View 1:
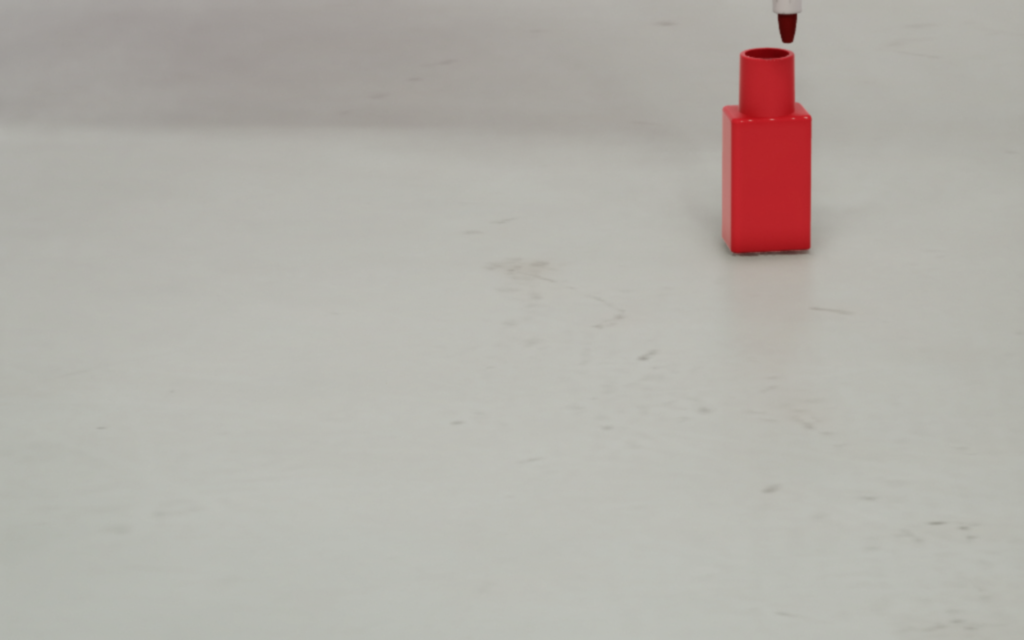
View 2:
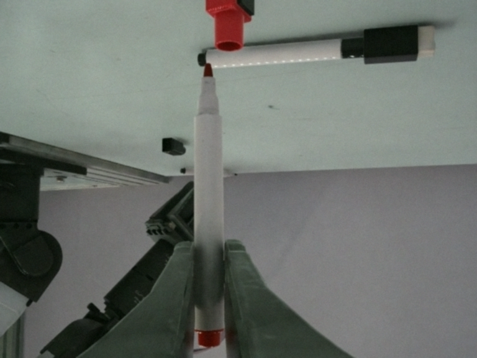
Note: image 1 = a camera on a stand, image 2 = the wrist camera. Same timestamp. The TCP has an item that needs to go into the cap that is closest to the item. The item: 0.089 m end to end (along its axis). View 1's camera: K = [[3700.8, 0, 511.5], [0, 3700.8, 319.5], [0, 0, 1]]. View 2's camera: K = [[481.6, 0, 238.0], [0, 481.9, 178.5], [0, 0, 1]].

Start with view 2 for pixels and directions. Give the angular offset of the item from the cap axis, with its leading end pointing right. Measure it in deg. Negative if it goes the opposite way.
-1
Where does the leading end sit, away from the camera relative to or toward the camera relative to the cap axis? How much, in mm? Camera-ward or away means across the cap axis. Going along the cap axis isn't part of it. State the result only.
Away, 6 mm
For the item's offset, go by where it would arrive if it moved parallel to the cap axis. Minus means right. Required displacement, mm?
-7 mm
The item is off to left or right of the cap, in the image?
Left
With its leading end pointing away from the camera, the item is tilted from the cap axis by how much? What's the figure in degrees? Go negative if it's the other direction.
1
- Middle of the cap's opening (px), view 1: (767, 53)
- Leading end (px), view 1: (787, 42)
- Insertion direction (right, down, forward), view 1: [0.02, 0.96, 0.29]
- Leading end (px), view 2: (208, 63)
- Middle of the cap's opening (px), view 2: (229, 46)
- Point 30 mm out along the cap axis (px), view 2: (229, 139)
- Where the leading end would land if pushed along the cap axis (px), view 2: (208, 52)
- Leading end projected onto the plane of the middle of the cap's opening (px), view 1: (787, 64)
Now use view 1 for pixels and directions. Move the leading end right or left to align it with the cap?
Left
